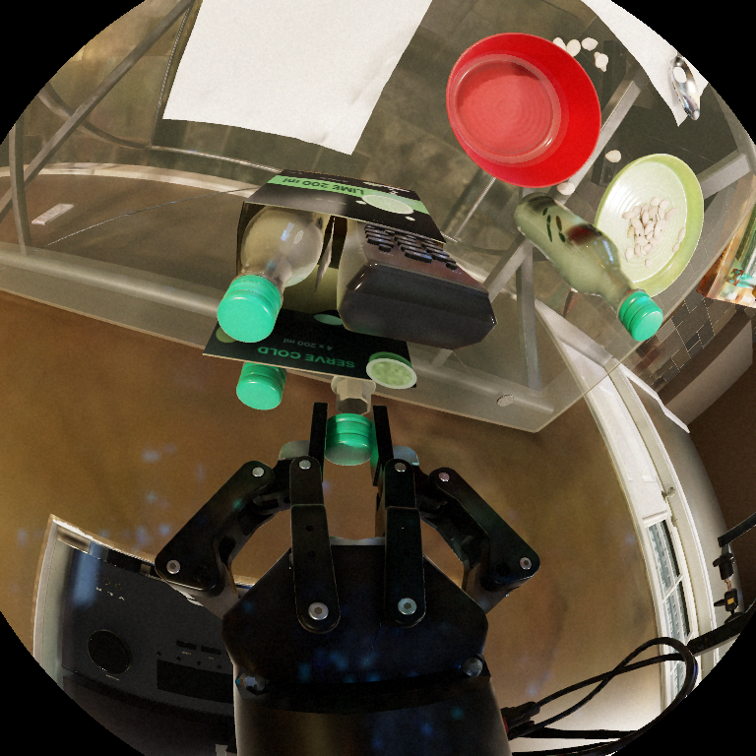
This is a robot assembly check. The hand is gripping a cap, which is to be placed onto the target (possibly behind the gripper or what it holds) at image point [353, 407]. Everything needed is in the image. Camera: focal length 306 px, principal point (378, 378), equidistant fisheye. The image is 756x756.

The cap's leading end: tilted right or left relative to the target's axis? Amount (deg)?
1 degree left
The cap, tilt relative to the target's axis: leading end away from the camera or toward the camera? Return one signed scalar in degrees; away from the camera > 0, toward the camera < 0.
+2
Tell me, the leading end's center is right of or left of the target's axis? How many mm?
2.4 mm left
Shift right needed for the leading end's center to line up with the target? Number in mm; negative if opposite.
+2.4
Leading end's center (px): (348, 427)
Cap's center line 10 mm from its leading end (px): (348, 443)
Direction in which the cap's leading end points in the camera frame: [-0.06, -0.73, 0.68]
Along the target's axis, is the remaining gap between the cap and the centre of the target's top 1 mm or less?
No
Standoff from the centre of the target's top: 13.6 mm
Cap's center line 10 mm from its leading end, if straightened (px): (347, 444)
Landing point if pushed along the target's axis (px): (348, 406)
